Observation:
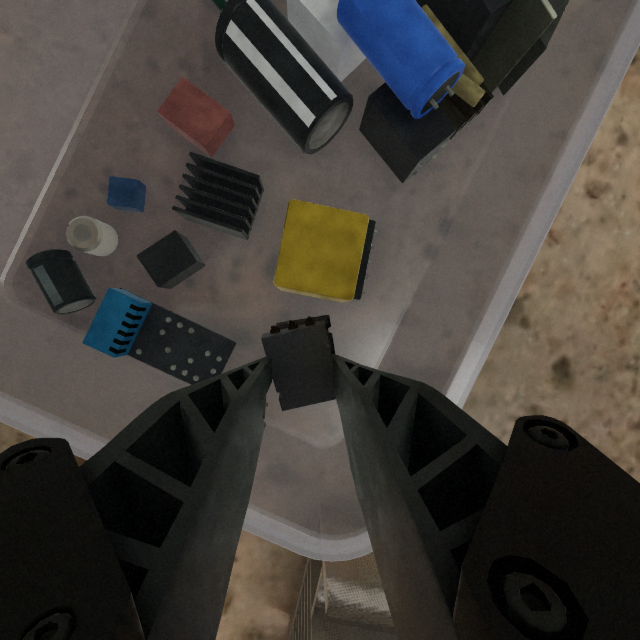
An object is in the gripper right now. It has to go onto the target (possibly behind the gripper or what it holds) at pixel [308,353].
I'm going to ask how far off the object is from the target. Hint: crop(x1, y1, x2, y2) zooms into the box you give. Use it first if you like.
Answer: crop(240, 270, 390, 420)
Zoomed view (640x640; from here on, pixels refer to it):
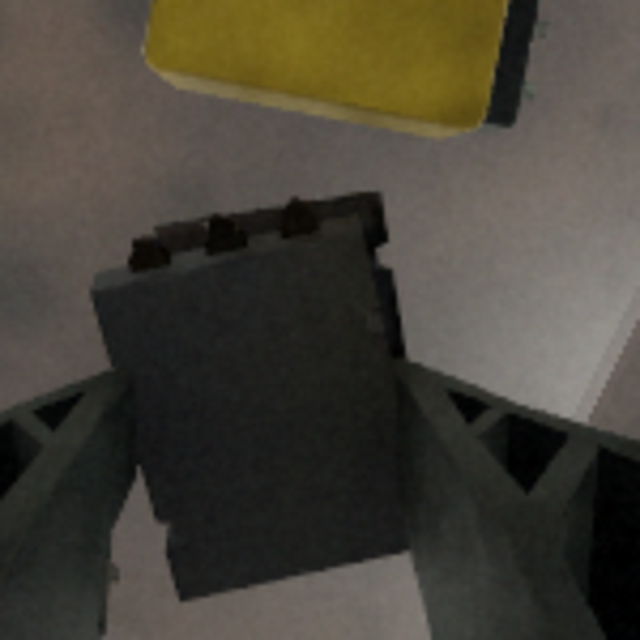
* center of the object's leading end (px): (267, 397)
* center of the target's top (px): (290, 356)
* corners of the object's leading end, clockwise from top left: (97, 270), (358, 211), (425, 515), (183, 569)
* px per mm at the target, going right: 11.8
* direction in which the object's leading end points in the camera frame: [-0.05, -0.28, 0.96]
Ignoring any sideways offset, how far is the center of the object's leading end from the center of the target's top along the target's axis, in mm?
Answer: Can't tell exactly from nearly end-on: probably 3 to 15 mm. A side view would settle it.
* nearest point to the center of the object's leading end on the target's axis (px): (291, 377)
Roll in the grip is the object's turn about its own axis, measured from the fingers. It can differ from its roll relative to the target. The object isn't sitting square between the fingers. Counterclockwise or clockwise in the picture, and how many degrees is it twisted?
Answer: Counterclockwise, 12.2°
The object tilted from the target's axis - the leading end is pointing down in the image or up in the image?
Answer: up
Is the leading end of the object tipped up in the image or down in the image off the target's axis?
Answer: up
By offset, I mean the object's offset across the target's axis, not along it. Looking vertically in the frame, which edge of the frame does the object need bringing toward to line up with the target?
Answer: The top edge
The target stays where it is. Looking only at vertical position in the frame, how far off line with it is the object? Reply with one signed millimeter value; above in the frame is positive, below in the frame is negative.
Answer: -2 mm
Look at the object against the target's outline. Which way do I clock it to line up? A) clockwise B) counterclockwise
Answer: A
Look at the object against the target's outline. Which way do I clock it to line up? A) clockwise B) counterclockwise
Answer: A
